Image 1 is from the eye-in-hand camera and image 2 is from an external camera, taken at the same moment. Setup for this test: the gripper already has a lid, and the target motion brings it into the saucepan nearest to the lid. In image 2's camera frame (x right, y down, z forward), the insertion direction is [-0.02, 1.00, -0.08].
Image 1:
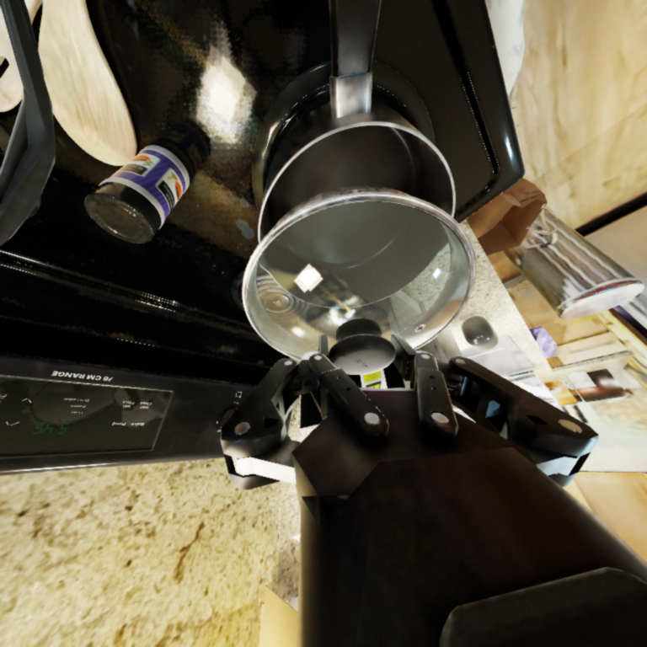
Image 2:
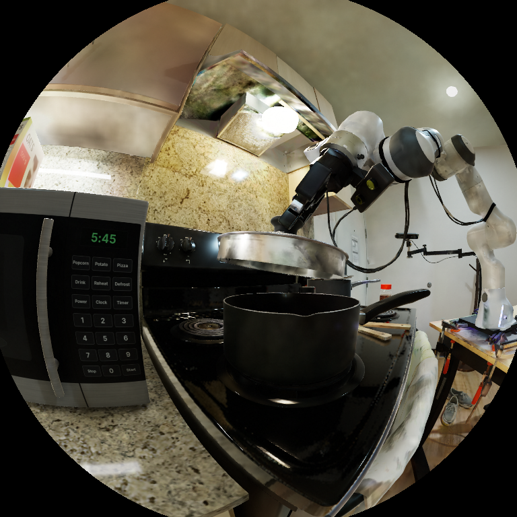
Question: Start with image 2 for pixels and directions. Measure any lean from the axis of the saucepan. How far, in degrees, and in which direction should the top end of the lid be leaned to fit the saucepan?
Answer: 8° to the left

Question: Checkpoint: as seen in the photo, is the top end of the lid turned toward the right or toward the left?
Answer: right

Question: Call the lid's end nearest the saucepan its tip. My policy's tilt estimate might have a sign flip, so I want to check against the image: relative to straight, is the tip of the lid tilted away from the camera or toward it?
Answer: The tip is tilted toward the camera.

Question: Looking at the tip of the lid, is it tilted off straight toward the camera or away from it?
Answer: Toward

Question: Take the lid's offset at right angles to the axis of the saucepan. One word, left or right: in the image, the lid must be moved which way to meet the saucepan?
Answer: right

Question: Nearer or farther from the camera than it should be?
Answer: farther

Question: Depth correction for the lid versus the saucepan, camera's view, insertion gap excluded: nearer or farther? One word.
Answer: nearer

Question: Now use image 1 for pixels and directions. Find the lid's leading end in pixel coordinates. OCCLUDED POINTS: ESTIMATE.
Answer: (350, 294)

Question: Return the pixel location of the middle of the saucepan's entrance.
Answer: (352, 251)

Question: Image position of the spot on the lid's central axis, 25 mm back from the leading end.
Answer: (352, 311)

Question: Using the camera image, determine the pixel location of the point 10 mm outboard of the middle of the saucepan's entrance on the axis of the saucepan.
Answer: (353, 257)

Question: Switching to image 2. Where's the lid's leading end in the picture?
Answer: (280, 270)

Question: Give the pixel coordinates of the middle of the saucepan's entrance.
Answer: (292, 300)

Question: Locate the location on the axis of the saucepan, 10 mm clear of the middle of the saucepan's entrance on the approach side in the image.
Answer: (292, 293)

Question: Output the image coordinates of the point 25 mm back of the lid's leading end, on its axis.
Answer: (282, 254)

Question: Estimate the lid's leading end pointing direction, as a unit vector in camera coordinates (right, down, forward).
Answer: [-0.16, 0.98, -0.10]

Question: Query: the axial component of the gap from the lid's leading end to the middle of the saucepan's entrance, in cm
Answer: 4.57

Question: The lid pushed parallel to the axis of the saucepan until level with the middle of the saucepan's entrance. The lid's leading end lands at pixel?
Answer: (279, 299)

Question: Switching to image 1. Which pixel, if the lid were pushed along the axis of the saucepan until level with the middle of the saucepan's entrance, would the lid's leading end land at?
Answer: (344, 265)

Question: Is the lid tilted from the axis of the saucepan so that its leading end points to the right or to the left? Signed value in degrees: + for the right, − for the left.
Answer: 1

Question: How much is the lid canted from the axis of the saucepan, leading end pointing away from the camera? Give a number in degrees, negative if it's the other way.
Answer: 8

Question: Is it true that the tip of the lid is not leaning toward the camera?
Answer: Yes

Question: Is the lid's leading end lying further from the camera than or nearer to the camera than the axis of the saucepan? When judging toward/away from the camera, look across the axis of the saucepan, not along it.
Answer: Further

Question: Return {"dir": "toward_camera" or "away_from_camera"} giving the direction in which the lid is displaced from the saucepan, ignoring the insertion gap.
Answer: {"dir": "away_from_camera"}
